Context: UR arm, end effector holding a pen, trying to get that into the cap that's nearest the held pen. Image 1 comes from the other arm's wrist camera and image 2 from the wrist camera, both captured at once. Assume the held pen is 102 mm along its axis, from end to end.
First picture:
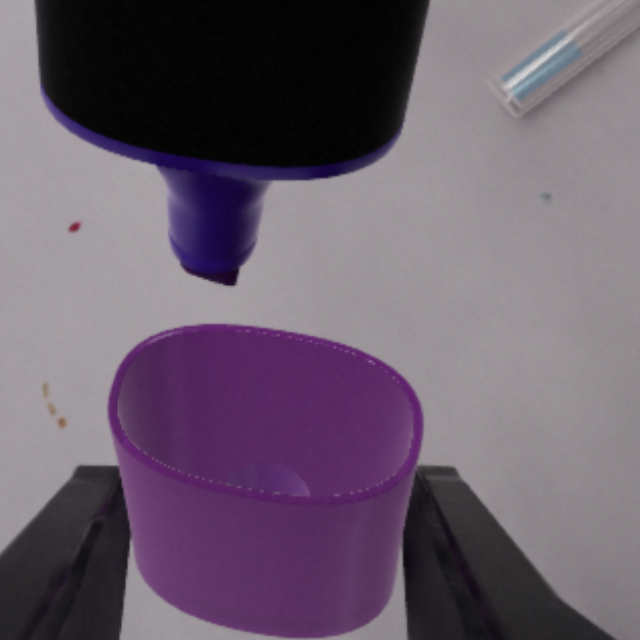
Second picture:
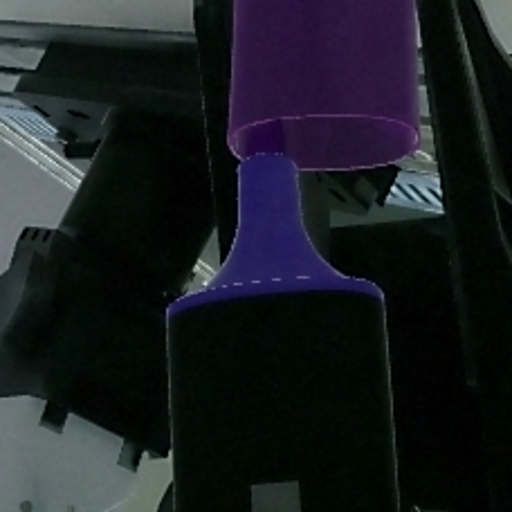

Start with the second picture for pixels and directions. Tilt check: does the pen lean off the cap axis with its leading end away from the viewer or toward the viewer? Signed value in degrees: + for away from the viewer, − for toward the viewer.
0.6

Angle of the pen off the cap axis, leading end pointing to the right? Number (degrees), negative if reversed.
-4.0

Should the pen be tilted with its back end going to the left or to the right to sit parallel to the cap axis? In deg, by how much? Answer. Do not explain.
4.0° left

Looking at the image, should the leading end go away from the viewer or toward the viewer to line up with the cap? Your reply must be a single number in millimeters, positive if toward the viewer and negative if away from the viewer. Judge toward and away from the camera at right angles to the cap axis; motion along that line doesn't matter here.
-10.0

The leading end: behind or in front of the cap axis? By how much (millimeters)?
10.0 mm in front
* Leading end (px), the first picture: [210, 279]
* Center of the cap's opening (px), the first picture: [265, 409]
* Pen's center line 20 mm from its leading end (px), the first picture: [221, 137]
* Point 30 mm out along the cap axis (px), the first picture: [265, 194]
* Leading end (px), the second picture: [265, 121]
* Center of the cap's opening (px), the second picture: [324, 143]
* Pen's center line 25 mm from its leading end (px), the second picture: [275, 298]
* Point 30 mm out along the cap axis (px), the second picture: [322, 347]
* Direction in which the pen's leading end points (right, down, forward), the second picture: [-0.06, -0.96, 0.27]
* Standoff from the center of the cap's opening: 2.2 mm
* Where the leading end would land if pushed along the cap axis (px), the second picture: [265, 106]
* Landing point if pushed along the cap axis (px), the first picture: [211, 293]

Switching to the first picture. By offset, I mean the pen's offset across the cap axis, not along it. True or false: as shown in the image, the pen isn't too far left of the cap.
False

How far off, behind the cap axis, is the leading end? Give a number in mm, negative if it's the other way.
12.0

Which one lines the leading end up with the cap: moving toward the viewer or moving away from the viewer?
Toward
